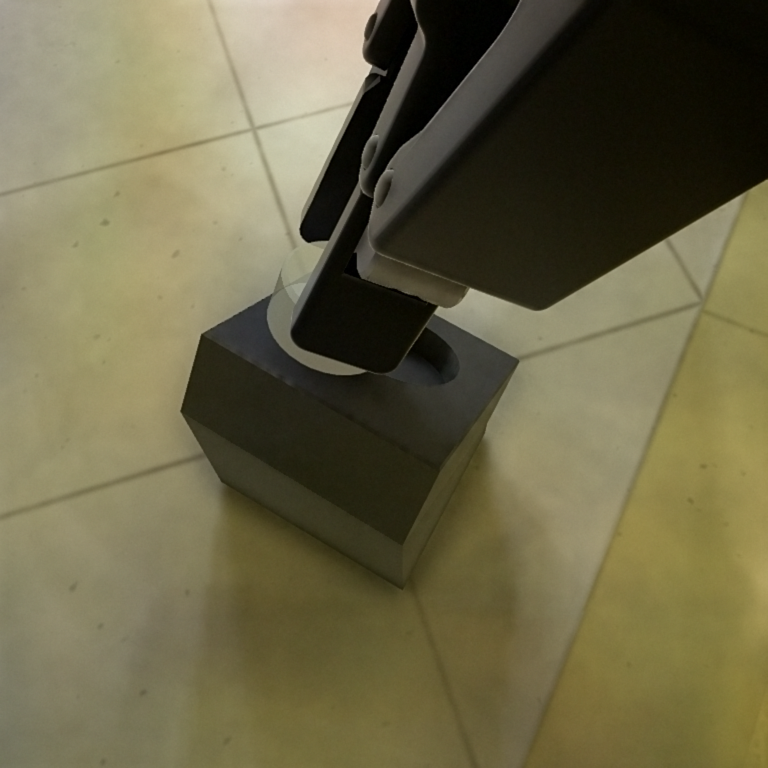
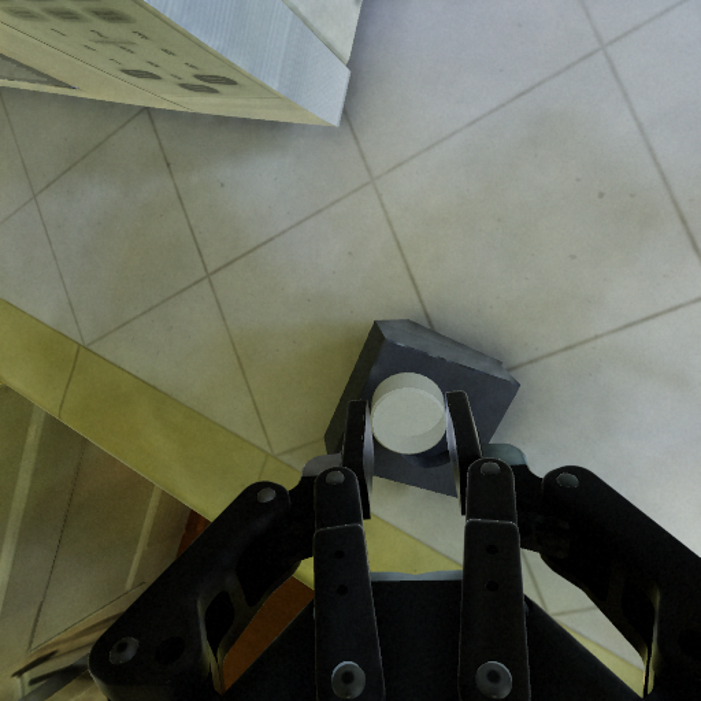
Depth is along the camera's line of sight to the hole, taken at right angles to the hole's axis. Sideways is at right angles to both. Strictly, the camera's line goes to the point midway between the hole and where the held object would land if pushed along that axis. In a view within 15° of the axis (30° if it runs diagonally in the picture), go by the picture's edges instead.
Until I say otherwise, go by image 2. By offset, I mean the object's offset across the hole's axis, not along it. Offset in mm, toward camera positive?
22.0 mm
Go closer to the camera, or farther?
Farther.
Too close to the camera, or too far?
Too close.
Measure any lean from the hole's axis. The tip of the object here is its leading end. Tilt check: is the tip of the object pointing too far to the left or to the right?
right
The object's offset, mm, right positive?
-3.1 mm
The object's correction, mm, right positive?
3.1 mm
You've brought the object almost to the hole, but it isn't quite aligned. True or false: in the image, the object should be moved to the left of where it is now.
False
